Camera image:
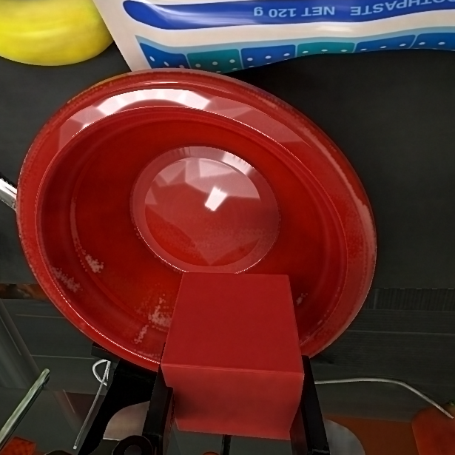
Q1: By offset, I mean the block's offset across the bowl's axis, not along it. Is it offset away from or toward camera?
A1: Away

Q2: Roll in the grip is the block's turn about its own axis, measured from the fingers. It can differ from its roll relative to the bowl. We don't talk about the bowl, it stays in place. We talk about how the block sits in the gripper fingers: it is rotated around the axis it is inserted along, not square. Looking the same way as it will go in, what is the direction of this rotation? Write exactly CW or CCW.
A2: CCW

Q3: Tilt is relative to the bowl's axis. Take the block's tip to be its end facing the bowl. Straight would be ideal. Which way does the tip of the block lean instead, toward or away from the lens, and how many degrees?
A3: Toward the lens, 3°

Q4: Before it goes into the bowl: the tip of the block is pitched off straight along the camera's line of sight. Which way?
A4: Toward the lens

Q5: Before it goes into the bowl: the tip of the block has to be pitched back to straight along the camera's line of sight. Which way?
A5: Away from the lens

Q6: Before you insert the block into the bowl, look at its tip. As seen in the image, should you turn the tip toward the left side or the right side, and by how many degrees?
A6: The right side, 6 degrees

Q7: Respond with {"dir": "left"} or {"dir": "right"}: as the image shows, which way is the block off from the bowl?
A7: {"dir": "right"}

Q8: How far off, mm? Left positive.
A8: -31 mm
